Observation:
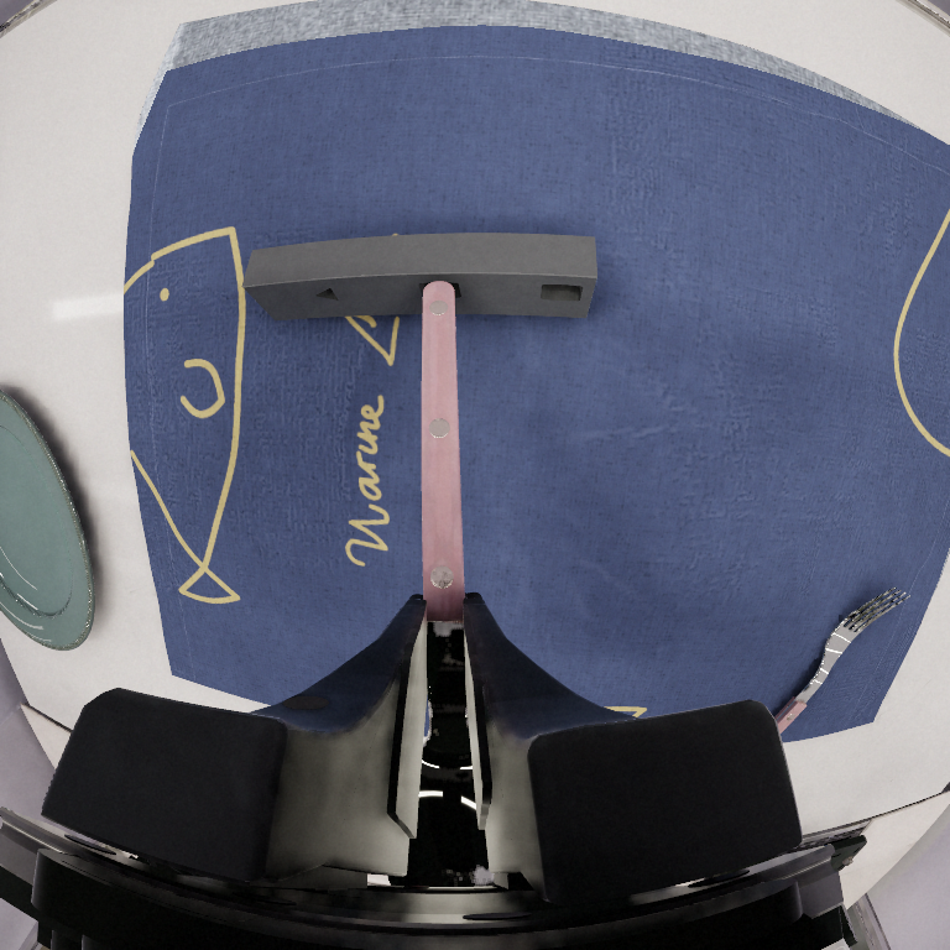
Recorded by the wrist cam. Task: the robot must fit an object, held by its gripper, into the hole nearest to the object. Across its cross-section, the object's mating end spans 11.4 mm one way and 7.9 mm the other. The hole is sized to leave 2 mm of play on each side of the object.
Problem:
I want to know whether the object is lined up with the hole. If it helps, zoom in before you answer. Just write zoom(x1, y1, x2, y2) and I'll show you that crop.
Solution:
zoom(350, 230, 520, 400)
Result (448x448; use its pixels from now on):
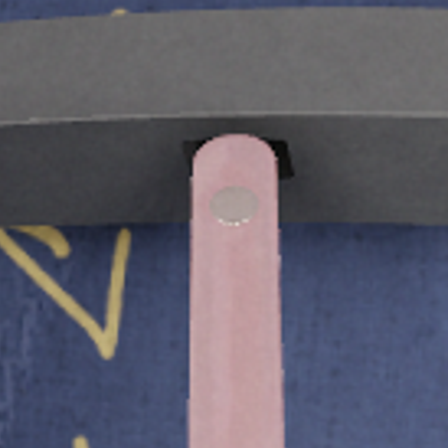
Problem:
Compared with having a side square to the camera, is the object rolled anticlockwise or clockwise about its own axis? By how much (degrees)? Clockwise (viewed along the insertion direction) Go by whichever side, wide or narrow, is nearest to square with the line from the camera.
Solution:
anticlockwise, 3 degrees
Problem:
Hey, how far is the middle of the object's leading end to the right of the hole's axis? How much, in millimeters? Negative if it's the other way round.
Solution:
-0.5
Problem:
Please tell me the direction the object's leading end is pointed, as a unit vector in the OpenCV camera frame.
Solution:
[-0.04, -0.95, 0.31]
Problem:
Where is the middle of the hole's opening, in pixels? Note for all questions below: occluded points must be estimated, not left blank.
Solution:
[238, 159]
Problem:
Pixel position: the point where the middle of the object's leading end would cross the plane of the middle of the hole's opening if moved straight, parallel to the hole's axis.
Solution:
[237, 130]
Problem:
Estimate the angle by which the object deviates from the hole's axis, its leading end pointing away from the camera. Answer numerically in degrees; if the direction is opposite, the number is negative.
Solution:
9
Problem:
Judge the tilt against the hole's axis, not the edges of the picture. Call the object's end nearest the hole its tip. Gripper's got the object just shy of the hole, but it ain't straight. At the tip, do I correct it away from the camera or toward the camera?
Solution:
Toward
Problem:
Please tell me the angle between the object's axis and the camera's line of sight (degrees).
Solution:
50 degrees
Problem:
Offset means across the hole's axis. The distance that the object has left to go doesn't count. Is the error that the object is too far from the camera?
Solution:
No
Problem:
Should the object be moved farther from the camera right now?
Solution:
Yes
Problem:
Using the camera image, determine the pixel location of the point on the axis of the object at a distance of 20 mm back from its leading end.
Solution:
[235, 264]
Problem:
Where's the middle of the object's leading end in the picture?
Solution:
[235, 149]
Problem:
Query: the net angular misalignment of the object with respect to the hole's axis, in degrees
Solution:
10 degrees
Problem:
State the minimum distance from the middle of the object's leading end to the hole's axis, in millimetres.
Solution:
8.2 mm
